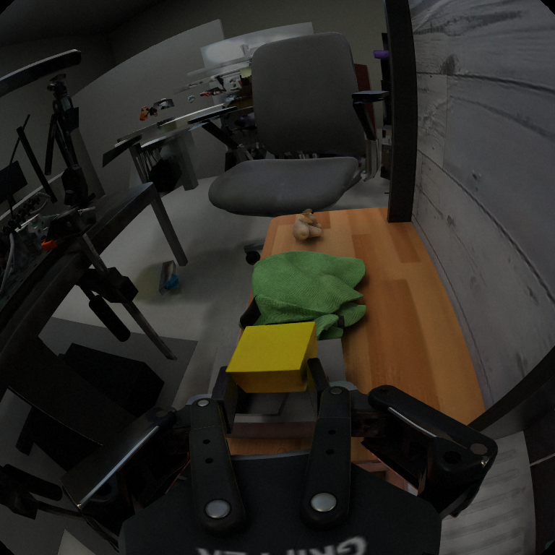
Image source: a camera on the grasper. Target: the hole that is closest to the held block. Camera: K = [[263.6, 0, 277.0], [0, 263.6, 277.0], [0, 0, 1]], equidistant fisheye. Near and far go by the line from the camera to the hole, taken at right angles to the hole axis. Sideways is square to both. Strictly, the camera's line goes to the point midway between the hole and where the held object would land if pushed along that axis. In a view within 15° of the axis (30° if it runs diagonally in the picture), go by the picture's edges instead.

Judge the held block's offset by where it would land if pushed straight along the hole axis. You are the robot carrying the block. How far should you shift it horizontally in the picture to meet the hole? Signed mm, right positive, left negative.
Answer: -22 mm
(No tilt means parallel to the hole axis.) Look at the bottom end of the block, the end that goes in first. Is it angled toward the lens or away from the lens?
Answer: away
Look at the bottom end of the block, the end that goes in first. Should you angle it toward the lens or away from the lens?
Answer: toward
